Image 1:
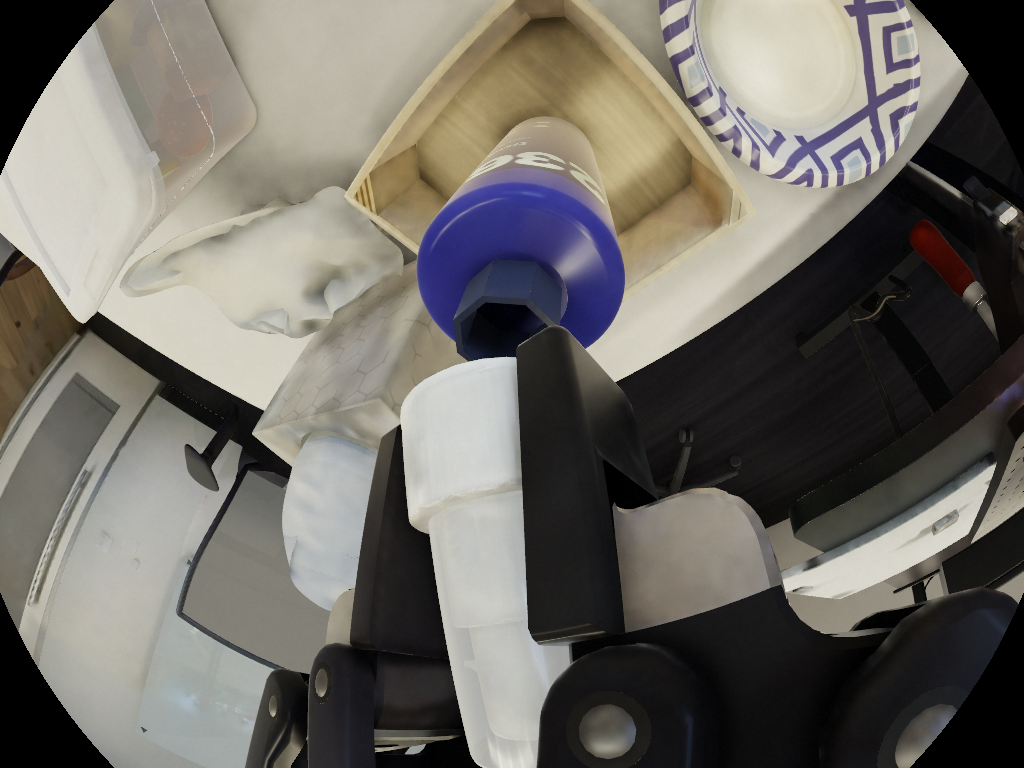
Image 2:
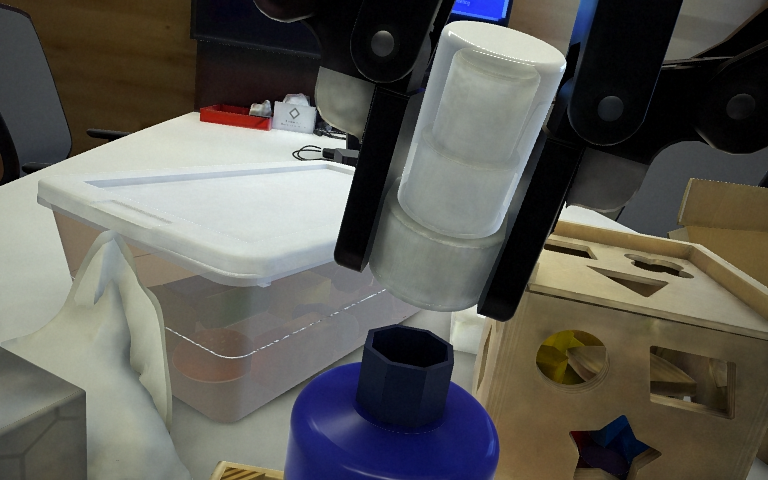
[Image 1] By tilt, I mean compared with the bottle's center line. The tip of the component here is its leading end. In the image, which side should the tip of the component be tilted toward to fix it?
Right
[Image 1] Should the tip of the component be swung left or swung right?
It should be swung right.
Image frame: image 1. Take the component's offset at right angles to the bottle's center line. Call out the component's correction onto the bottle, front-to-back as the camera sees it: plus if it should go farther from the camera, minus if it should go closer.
+1.6 mm
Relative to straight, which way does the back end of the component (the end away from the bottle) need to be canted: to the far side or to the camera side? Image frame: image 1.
Camera side
